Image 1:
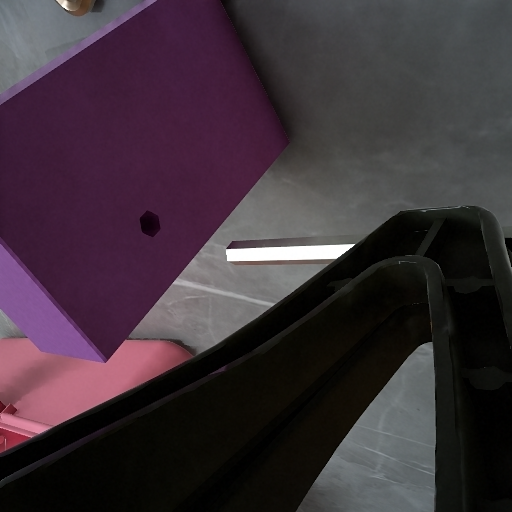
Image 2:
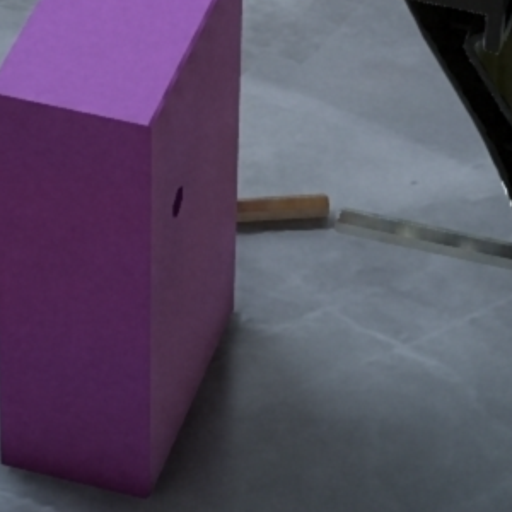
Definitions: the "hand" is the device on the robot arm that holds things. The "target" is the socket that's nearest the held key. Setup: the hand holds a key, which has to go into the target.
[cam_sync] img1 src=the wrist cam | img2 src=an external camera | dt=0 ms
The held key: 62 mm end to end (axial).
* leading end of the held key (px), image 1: (231, 253)
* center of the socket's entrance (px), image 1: (150, 223)
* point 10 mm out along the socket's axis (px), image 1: (179, 220)
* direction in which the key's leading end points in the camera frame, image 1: [-0.75, 0.01, 0.66]
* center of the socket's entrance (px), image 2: (177, 202)
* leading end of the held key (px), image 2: (337, 218)
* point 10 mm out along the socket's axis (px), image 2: (235, 215)
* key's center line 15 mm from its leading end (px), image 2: (427, 239)
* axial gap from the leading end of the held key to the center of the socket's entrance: 28.0 mm
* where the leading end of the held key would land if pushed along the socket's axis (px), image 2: (171, 182)
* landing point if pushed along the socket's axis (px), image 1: (139, 256)
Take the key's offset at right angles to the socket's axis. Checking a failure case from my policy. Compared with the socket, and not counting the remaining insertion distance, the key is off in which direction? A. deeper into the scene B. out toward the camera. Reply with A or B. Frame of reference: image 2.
B
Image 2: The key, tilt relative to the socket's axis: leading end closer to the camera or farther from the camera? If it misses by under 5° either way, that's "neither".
neither
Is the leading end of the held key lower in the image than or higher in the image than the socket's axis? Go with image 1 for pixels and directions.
lower
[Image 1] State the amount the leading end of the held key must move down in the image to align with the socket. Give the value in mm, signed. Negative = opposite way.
-7.1
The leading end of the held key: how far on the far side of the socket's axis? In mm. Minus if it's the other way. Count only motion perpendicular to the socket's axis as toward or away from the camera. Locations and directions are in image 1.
-3.7
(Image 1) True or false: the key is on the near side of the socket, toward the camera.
True
